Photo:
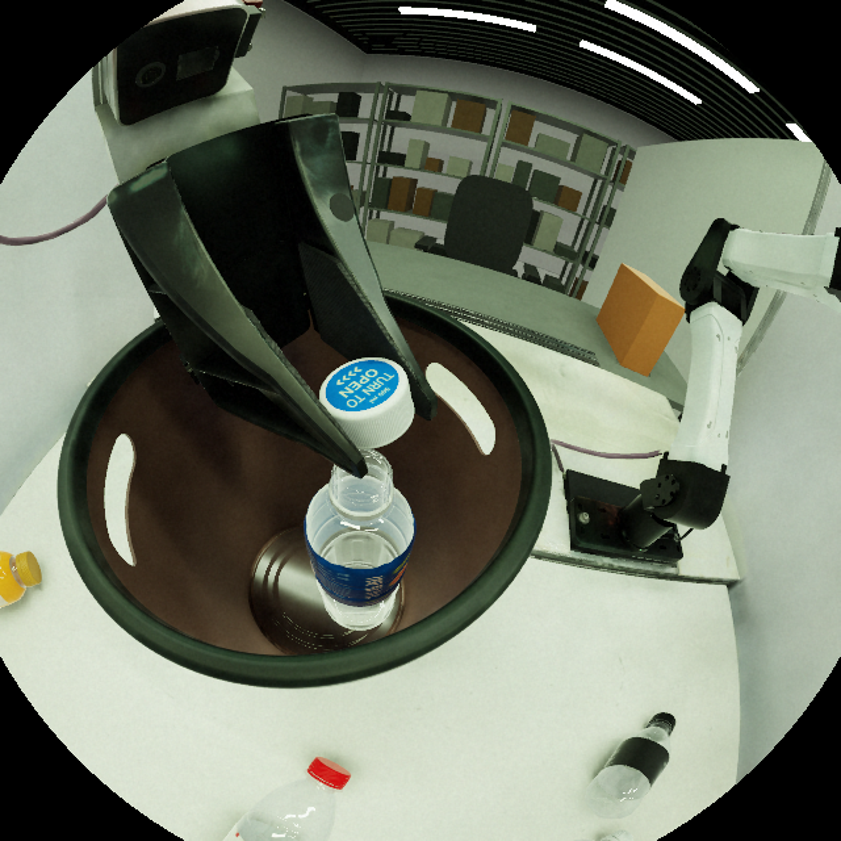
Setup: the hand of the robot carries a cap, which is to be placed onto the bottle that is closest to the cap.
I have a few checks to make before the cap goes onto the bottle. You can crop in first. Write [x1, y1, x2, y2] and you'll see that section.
[280, 340, 470, 530]
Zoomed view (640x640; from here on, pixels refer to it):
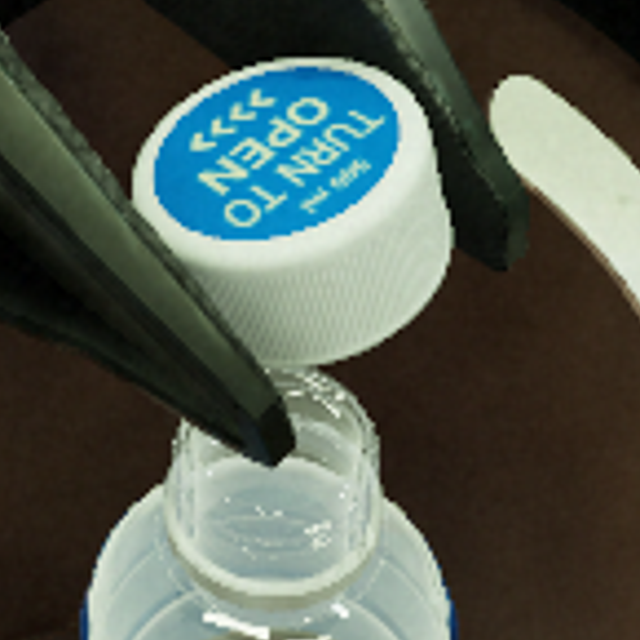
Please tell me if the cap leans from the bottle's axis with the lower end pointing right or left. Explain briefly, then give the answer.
Lower end at [306, 251]
10 mm back along its center line: [285, 183]
If it were straight, that would be at [314, 179]
The difference has a component of 28.4 px left
At about 9.97 px/mm, that's 28.4 / 9.97 = 2.8 mm
Its rear end leans asin(2.8 / 10) = 16° that way, so its lower end points right
Final answer: Right
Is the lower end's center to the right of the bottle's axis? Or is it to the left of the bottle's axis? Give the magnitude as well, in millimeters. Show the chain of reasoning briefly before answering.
Lower end at [306, 251], bottle at [276, 433]
Gap along the axis ≈ 32.7 mm
Pushed straight on, it lands at [287, 438]
Its miss has a component of 11.6 px right
Scale that way ≈ 7.81 px/mm
Offset = 11.6 / 7.81 = 1.5 mm
Final answer: Right, 1.5 mm
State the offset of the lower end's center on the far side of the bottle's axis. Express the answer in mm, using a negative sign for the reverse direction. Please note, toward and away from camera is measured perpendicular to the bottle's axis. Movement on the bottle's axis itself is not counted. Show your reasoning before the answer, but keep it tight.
Lower end at [306, 251], bottle at [276, 433]
Gap along the axis ≈ 32.7 mm
Pushed straight on, it lands at [287, 438]
Its miss has a component of 3.9 px to the near side
Scale that way ≈ 6.27 px/mm
Offset = 3.9 / 6.27 = 0.6 mm
Final answer: -0.6
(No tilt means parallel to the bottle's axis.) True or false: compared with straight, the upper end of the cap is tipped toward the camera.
True
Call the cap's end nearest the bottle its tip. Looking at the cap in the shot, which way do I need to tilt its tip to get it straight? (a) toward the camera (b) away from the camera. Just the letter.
a
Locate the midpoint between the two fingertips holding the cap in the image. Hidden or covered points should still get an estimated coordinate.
[392, 276]
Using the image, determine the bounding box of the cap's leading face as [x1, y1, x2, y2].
[166, 151, 451, 370]
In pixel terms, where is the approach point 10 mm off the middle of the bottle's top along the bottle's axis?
[280, 383]
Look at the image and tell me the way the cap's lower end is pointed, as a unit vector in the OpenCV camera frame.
[0.11, 0.66, 0.74]
